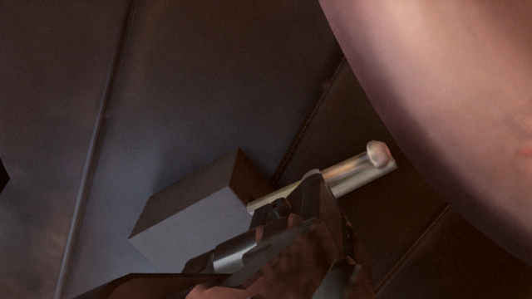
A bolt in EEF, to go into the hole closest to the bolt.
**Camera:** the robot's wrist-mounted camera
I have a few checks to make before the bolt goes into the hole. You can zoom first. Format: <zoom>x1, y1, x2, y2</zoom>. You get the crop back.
<zoom>230, 160, 330, 260</zoom>
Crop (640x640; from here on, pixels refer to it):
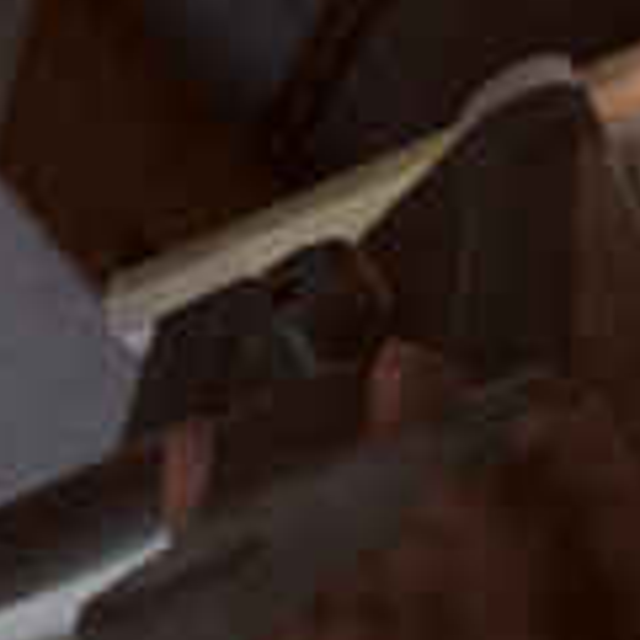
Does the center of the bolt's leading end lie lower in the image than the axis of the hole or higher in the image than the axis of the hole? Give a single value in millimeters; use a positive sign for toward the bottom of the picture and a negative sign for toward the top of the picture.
1.6
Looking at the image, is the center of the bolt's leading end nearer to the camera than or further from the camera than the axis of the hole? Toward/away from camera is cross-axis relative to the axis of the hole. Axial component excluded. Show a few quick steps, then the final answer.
Leading end at x=127, y=318, hole at x=149, y=275
Gap along the axis ≈ 1.4 mm
Pushed straight in, it lands at x=108, y=327
Its miss has a component of 59.8 px nearer to the camera
Scale that way ≈ 7.22 px/mm
Offset = 59.8 / 7.22 = 8.3 mm
So: nearer
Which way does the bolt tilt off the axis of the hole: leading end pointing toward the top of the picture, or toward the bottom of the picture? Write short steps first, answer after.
Leading end at x=127, y=318
30 mm back along its center line: x=579, y=122
If it were straight, that would be at x=580, y=90
The difference has a component of 27.9 px toward the bottom of the picture
At about 18.89 px/mm, that's 27.9 / 18.89 = 1.5 mm
Its back end leans asin(1.5 / 30) = 3° that way, so its leading end points toward the top of the picture
So: up
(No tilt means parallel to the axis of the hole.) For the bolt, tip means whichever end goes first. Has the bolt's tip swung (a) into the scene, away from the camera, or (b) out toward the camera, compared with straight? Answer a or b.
a
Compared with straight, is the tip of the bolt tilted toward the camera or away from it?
The tip is tilted 5° away from the camera.
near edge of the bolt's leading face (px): x=107, y=328
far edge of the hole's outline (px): x=169, y=266
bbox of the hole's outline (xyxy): [119, 228, 180, 324]
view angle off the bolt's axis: 60 degrees
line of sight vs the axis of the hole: 65 degrees
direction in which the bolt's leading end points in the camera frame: [-0.81, 0.40, 0.42]
